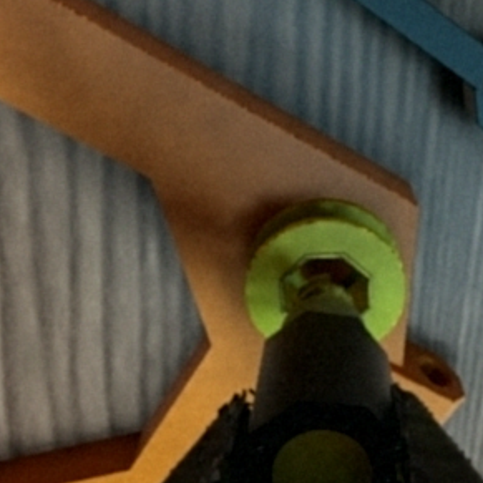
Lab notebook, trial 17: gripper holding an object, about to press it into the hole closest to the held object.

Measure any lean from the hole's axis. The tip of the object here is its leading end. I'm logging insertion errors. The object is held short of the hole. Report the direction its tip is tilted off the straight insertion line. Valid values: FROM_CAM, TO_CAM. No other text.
FROM_CAM
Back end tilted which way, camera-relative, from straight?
Toward the camera.
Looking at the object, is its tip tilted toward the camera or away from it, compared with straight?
away
